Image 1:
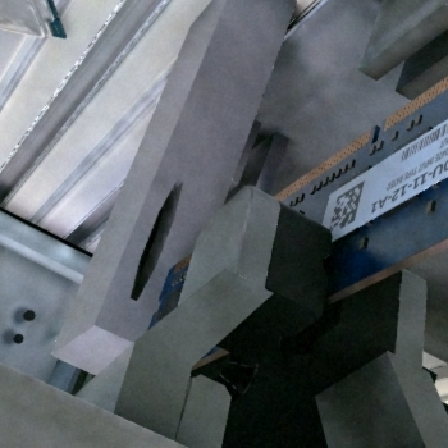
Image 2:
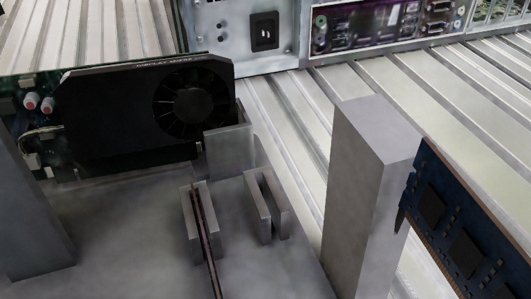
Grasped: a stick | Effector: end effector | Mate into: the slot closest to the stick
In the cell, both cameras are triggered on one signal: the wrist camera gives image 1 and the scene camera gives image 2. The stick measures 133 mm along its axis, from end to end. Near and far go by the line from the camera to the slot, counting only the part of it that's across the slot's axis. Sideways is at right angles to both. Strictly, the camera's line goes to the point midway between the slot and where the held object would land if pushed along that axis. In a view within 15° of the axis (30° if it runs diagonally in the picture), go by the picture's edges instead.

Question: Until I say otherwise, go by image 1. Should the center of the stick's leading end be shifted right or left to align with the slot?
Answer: Right
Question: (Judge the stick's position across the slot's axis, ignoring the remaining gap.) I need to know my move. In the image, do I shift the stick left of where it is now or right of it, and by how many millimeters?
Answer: Right of it, 2 mm
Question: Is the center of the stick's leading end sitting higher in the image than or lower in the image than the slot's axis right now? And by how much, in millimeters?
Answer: 22 mm lower
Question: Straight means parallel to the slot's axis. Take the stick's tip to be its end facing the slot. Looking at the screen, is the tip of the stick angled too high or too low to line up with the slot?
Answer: Too low
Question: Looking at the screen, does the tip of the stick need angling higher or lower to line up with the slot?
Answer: Higher
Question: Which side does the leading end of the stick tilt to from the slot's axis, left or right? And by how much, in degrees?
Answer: 3° left
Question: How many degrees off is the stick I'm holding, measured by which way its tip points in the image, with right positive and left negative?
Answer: -3°
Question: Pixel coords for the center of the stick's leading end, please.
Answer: [149, 332]
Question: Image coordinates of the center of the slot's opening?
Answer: [157, 237]
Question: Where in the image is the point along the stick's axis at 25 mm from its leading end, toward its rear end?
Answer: [202, 301]
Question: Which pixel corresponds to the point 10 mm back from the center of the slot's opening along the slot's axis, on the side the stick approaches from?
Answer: [174, 224]
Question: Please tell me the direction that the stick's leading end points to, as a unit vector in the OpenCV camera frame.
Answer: [-0.47, 0.39, 0.79]
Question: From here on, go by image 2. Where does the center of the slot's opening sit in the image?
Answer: [403, 207]
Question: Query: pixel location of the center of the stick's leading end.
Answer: [410, 174]
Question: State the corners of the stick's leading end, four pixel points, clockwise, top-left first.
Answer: [422, 137], [426, 136], [401, 204], [397, 205]
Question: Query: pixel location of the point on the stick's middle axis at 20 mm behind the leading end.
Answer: [451, 229]
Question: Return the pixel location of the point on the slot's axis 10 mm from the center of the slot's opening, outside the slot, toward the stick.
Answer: [420, 230]
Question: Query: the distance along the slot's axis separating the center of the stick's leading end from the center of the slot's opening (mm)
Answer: 4
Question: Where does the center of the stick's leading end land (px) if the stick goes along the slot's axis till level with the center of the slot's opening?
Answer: [403, 165]
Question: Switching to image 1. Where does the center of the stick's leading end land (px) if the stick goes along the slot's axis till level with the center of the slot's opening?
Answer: [143, 336]
